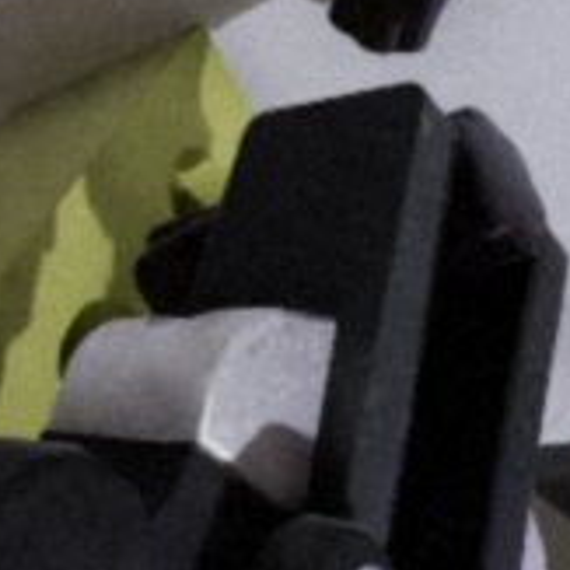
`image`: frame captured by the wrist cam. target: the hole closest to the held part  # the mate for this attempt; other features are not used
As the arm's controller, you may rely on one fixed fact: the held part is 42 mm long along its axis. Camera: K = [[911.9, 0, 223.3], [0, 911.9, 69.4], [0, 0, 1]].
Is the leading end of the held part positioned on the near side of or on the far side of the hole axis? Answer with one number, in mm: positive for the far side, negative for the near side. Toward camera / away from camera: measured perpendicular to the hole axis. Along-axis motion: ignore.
2.7

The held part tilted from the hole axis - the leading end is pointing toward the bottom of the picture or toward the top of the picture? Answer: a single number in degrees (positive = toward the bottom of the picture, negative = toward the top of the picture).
3.3

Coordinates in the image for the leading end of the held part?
(176, 289)

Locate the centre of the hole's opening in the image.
(114, 372)

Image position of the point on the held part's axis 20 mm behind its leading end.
(318, 237)

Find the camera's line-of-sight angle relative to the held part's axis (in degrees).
53.5

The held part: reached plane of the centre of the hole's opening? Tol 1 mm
no

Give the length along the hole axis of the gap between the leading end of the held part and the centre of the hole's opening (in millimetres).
9.7

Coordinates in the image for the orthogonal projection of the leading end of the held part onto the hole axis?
(178, 356)

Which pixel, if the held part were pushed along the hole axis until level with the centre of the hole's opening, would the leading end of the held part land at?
(115, 307)

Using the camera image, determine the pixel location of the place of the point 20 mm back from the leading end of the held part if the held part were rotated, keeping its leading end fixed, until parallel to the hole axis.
(322, 247)

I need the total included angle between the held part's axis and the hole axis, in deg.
3.3
